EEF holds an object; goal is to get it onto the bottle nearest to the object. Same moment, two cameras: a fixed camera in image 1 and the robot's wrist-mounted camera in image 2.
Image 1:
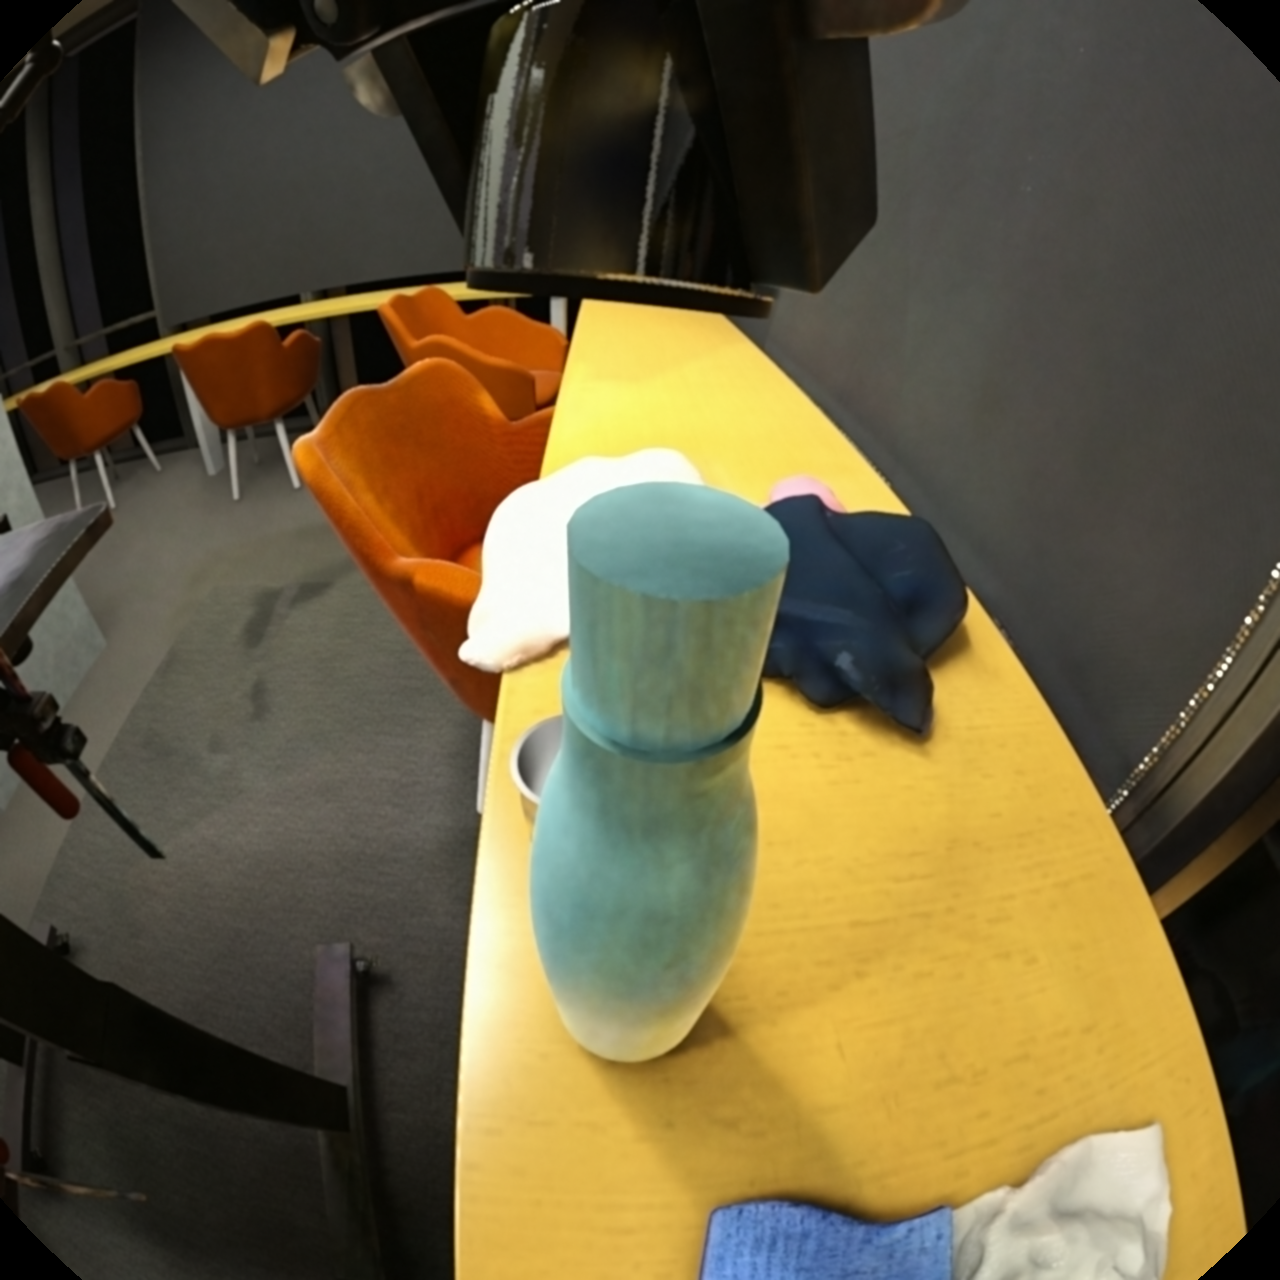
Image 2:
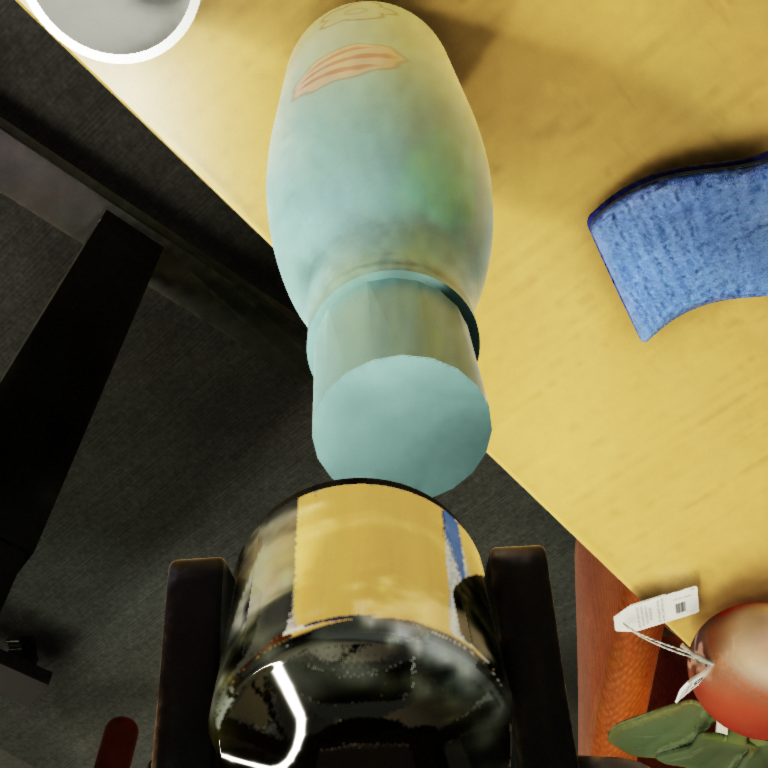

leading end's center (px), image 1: [618, 296]
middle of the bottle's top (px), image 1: [678, 529]
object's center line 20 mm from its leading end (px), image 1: [639, 140]
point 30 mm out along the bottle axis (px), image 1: [697, 317]
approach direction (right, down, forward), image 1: [-0.04, 0.75, 0.66]
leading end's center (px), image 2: [358, 580]
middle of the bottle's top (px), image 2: [402, 433]
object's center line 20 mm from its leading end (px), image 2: [363, 674]
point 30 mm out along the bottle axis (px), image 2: [413, 546]
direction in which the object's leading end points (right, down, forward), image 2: [-0.06, -0.42, 0.90]
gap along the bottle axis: 32.0 mm
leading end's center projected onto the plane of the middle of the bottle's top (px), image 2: [356, 456]
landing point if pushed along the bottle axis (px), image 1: [612, 521]

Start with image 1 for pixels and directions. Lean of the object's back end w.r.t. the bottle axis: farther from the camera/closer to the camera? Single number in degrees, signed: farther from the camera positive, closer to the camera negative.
4

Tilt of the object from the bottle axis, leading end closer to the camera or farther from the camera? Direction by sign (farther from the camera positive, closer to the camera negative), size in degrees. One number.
-4

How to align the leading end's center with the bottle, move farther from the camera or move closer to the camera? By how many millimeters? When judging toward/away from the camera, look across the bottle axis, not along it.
1.1 mm closer

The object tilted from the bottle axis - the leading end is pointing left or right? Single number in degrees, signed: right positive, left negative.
-5

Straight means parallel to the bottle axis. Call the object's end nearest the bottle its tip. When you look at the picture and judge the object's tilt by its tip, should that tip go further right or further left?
The tip should go further right.

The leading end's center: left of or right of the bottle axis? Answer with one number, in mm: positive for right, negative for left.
-9.5

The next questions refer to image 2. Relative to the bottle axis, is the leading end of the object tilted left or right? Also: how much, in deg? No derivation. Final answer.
1 deg left
